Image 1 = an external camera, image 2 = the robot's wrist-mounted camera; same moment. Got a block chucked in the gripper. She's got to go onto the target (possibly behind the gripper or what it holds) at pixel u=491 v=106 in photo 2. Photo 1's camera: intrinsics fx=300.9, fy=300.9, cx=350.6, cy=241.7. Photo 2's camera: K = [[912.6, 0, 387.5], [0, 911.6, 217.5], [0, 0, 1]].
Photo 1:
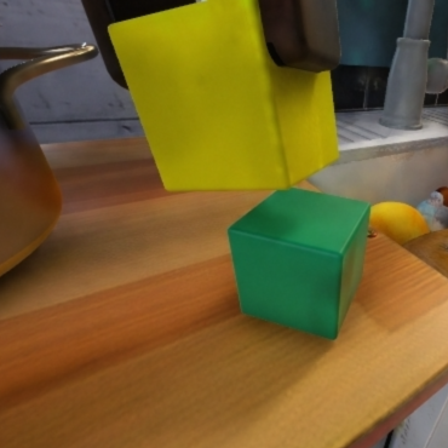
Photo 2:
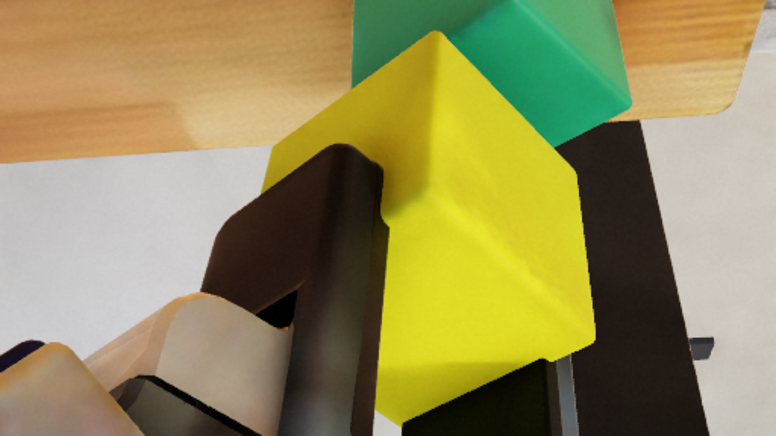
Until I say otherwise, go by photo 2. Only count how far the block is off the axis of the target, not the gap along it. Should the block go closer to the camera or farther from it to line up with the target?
Farther

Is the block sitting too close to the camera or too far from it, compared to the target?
Too close

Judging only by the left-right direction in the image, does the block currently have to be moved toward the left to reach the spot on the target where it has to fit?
No

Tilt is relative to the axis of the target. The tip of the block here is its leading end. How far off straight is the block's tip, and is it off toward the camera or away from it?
12.7°, away from the camera

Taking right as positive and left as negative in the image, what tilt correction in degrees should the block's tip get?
-2.7°

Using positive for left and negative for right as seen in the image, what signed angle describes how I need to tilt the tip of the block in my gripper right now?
2.7°

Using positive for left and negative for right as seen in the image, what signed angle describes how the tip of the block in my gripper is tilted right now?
-2.7°
